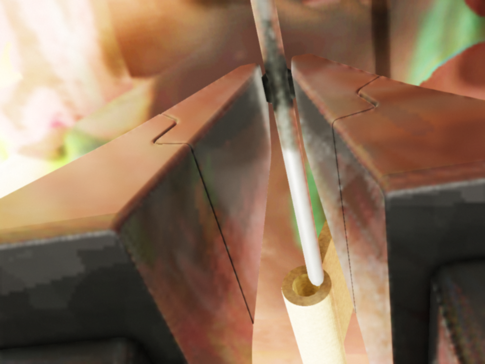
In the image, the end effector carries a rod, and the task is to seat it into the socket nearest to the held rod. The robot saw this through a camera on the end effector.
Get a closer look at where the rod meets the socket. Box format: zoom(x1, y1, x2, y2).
zoom(240, 230, 370, 360)
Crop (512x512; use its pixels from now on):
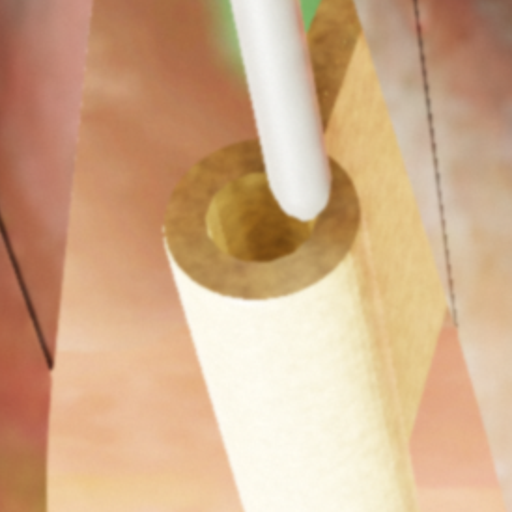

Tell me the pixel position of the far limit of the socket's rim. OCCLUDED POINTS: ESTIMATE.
x=251, y=173

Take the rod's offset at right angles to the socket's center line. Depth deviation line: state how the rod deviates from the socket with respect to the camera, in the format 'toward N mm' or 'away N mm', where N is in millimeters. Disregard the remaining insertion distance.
toward 2.2 mm

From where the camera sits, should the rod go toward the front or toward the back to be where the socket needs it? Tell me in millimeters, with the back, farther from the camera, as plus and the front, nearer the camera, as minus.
+2.2 mm

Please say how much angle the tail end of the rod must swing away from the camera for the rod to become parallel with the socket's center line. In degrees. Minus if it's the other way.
-1

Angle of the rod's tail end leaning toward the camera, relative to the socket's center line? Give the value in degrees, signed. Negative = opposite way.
-1

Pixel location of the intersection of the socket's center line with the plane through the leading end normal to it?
x=256, y=198

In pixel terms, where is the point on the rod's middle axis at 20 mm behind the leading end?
x=271, y=30

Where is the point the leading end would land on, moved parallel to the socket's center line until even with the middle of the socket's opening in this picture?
x=310, y=230

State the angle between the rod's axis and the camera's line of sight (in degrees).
38°

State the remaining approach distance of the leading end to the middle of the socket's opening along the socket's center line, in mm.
2.3 mm

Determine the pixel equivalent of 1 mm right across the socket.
13.3

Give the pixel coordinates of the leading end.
x=306, y=212

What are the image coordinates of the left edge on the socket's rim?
x=206, y=228

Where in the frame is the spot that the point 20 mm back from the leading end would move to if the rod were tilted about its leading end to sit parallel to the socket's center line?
x=267, y=34

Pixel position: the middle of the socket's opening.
x=261, y=216

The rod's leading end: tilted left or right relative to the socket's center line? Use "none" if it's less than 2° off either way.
none

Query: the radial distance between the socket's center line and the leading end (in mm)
4.0 mm
